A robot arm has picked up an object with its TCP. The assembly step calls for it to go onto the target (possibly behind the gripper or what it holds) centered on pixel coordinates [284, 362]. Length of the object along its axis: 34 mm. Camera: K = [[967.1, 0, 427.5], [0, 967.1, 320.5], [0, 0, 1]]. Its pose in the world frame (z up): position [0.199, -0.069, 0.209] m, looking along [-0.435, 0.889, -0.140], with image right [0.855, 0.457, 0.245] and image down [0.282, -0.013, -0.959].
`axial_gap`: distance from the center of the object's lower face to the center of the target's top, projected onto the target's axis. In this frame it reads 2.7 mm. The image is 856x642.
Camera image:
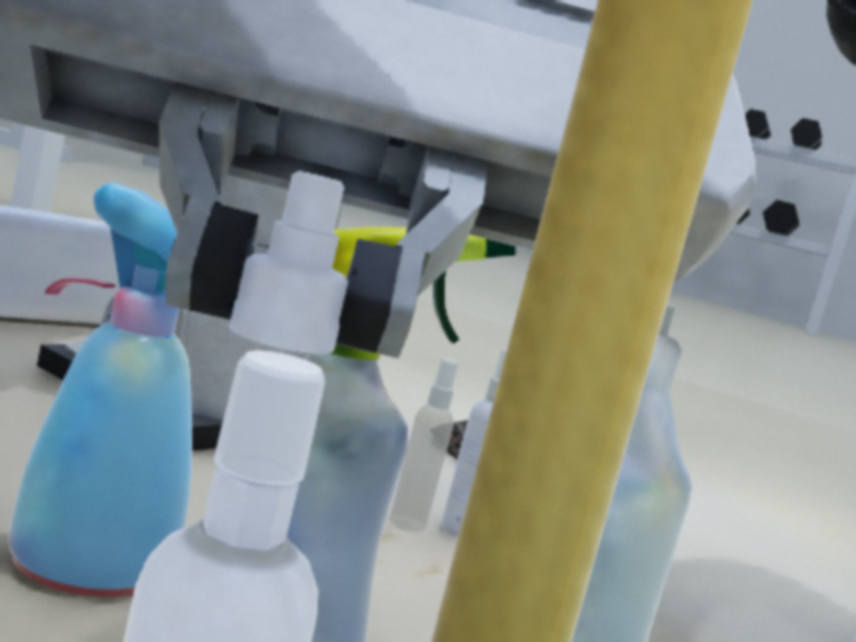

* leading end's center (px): [282, 338]
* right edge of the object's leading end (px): [334, 349]
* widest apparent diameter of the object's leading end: 107 px
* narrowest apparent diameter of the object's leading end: 20 px
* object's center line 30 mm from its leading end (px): [315, 195]
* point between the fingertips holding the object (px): [285, 322]
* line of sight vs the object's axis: 79°
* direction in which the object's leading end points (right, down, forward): [-0.24, 0.96, 0.14]
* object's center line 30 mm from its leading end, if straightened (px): [315, 195]
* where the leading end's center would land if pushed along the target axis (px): [279, 350]
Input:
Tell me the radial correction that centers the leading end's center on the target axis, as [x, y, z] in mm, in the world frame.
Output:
[6.6, -7.1, 0.0]
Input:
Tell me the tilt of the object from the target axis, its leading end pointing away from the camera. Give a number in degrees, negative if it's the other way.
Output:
0
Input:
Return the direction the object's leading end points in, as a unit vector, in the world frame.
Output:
[0.01, 0.00, -1.00]
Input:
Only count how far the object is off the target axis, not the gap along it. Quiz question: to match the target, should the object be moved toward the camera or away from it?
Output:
Toward it
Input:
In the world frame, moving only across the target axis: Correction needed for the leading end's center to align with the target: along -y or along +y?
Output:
-y
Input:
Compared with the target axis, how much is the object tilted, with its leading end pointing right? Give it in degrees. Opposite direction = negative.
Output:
0
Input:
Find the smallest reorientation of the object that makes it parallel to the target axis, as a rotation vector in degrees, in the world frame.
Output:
[0, 0, 0]
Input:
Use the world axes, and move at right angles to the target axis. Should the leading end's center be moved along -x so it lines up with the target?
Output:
no
